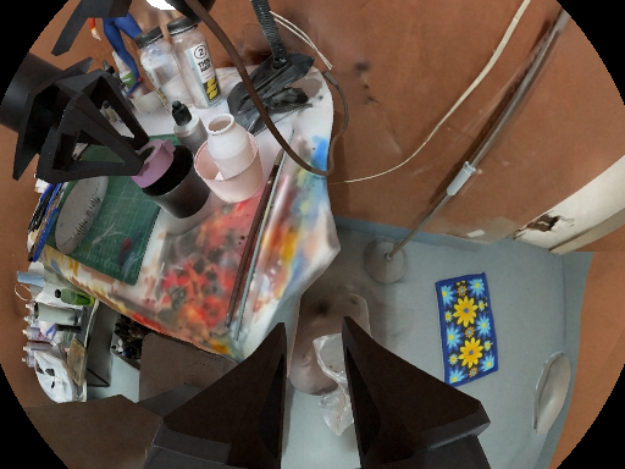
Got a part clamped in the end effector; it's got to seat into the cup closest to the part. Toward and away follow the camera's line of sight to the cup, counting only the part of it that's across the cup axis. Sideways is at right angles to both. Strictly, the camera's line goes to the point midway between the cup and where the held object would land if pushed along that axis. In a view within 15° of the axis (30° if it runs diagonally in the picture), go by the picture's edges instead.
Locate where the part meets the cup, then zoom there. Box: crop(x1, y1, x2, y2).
crop(70, 120, 210, 260)
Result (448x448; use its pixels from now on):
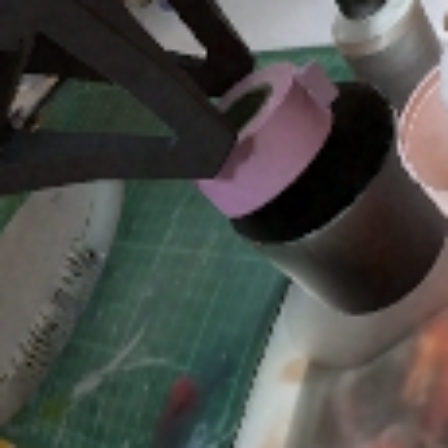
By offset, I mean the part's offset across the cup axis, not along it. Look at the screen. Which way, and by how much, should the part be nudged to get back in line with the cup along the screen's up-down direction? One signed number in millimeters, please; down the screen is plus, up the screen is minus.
-7.1 mm
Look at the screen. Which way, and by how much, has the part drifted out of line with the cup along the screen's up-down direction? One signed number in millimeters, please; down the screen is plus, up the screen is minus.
+7.1 mm
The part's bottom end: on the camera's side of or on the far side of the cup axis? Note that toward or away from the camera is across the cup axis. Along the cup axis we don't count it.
camera's side
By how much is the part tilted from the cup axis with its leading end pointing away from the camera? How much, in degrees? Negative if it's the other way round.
-13.5
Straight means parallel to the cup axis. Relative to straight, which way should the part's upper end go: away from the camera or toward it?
Its upper end should go toward the camera.
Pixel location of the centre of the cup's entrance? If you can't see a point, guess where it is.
(305, 157)
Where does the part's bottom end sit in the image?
(274, 157)
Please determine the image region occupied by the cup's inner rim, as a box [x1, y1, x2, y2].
[229, 82, 390, 244]
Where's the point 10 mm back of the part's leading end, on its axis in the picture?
(254, 134)
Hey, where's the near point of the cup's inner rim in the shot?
(348, 206)
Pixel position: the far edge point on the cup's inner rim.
(270, 117)
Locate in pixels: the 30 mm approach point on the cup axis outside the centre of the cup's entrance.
(258, 99)
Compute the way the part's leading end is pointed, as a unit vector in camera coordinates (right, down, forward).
[0.19, 0.49, 0.85]
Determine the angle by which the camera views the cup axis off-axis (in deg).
51.4
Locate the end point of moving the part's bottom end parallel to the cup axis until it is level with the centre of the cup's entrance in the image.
(311, 198)
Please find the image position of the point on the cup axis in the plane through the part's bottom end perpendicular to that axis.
(272, 116)
